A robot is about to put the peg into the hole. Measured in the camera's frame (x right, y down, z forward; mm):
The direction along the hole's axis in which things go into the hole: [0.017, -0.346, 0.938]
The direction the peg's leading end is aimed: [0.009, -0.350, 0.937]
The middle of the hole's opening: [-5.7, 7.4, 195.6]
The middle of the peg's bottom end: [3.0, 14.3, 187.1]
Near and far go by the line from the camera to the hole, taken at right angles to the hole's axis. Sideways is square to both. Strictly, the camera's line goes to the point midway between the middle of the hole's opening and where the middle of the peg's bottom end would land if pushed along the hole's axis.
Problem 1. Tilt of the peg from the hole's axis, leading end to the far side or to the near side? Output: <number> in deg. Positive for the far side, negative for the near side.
0
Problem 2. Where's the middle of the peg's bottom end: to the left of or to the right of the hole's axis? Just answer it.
right
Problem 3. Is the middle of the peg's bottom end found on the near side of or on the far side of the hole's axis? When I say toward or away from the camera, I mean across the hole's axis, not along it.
far side
